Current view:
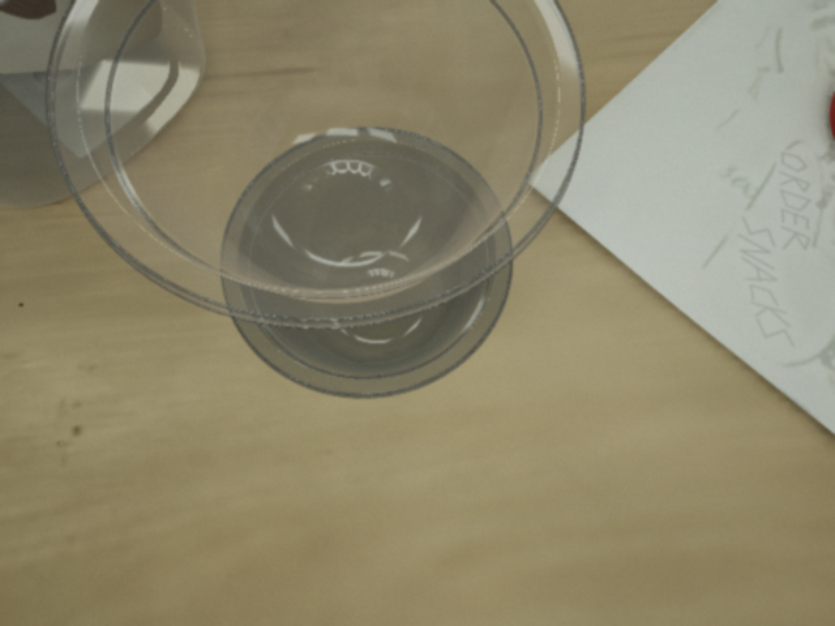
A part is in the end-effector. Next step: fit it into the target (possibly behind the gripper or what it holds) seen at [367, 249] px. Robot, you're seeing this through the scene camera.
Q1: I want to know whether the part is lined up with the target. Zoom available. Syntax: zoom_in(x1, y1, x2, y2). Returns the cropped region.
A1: zoom_in(160, 0, 660, 500)
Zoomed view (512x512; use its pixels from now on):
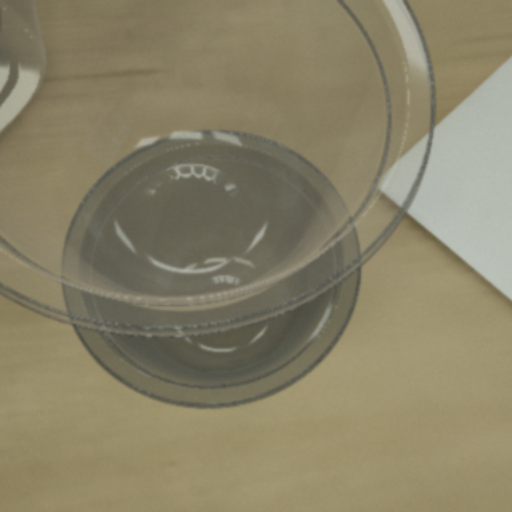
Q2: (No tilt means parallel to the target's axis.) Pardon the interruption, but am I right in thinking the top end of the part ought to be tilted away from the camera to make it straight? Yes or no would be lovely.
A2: Yes
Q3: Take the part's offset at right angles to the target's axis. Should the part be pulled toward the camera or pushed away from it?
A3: pulled
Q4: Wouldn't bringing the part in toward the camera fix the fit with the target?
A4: Yes
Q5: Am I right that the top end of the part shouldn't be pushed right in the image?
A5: Yes
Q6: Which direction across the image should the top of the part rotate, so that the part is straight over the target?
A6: Left
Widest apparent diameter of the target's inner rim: 266 px
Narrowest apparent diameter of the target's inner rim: 242 px
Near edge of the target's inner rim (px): (242, 383)
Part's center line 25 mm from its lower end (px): (184, 161)
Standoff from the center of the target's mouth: 21.4 mm
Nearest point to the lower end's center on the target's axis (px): (204, 223)
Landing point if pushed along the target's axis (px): (200, 245)
